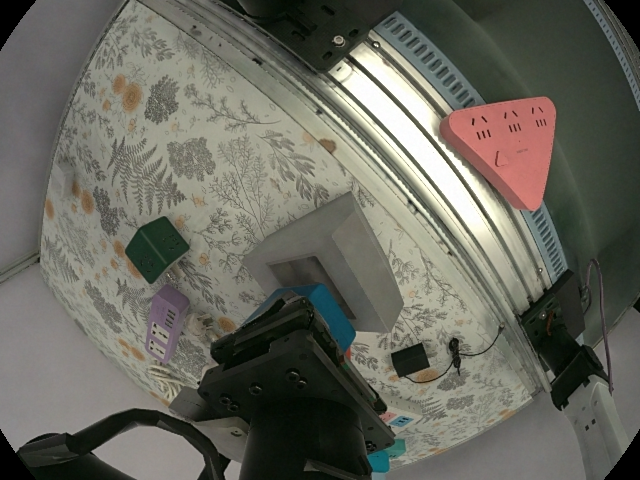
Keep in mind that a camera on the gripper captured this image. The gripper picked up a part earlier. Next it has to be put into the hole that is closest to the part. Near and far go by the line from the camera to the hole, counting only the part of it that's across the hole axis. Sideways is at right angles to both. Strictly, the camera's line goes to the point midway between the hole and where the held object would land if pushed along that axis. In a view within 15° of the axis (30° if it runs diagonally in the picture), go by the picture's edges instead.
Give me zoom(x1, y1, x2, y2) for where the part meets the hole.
zoom(190, 210, 390, 410)
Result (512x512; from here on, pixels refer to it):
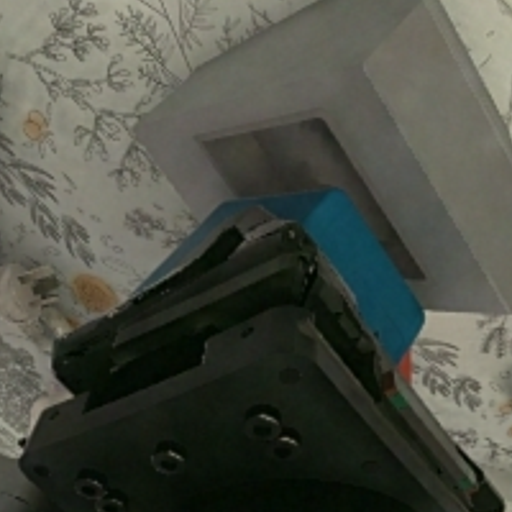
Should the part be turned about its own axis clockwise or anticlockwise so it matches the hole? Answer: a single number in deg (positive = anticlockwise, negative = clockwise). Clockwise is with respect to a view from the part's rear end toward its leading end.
-1
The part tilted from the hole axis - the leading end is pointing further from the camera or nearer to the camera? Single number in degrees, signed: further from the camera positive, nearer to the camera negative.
1
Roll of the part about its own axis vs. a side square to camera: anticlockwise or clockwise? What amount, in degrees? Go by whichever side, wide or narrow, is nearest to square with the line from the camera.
Clockwise, 31°
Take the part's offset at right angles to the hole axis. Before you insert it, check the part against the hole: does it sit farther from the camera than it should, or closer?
Farther
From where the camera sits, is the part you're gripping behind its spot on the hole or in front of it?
Behind
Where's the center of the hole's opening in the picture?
(308, 209)
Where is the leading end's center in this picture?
(325, 254)
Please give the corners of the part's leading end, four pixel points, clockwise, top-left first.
(231, 197), (343, 184), (429, 313), (312, 306)
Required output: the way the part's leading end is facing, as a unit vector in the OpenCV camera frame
[0.53, -0.53, 0.67]
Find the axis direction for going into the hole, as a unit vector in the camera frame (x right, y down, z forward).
[0.53, -0.55, 0.65]
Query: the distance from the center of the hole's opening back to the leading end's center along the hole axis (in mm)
1 mm
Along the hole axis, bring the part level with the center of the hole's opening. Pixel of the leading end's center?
(328, 251)
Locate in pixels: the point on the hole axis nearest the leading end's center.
(305, 212)
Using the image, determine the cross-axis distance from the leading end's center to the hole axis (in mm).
20 mm
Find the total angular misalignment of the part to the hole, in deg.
1°
